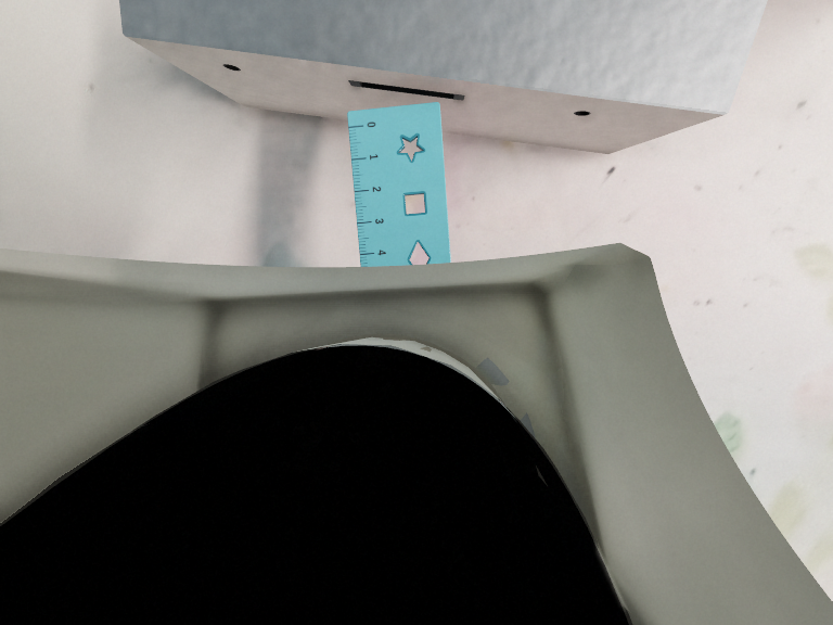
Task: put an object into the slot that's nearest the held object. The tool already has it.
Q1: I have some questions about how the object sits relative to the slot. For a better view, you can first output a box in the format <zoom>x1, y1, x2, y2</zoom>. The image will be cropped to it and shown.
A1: <zoom>230, 0, 530, 300</zoom>
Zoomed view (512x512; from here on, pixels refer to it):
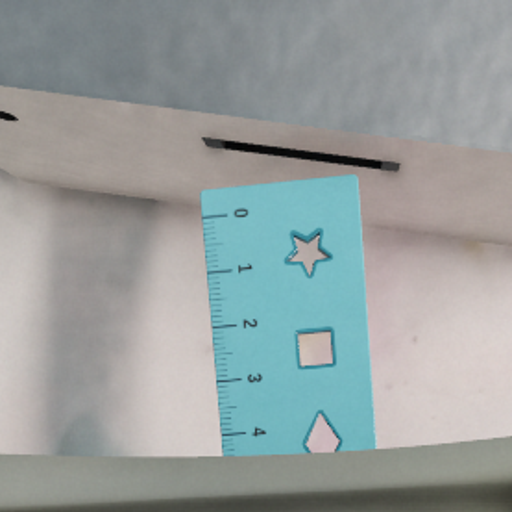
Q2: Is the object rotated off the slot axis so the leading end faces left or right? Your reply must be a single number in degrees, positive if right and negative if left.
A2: -10.4
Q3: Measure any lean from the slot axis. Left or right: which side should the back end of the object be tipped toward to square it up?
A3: Left
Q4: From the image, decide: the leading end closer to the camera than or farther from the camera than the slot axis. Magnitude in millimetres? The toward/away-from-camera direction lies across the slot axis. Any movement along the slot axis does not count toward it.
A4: Closer, 10.3 mm
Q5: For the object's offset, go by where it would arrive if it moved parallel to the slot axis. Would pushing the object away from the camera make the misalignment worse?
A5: No
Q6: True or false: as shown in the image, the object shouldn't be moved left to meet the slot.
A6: True
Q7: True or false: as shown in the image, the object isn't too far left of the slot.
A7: False
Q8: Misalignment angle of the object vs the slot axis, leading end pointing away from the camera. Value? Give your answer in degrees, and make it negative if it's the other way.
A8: 14.0
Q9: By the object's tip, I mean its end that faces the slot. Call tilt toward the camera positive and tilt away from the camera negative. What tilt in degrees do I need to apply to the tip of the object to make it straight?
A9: +14.0°
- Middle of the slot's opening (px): [301, 154]
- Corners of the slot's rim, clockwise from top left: [219, 140], [382, 161], [380, 169], [223, 148]
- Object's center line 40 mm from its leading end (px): [295, 402]
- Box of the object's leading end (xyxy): [199, 173, 357, 194]
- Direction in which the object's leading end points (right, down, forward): [-0.08, -1.00, -0.06]
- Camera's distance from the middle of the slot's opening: 13.6 cm
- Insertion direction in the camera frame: [0.12, -0.95, -0.28]
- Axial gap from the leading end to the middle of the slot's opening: 8.4 mm
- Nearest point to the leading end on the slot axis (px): [296, 201]
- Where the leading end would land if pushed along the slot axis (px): [283, 131]
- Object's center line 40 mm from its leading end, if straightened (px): [257, 403]
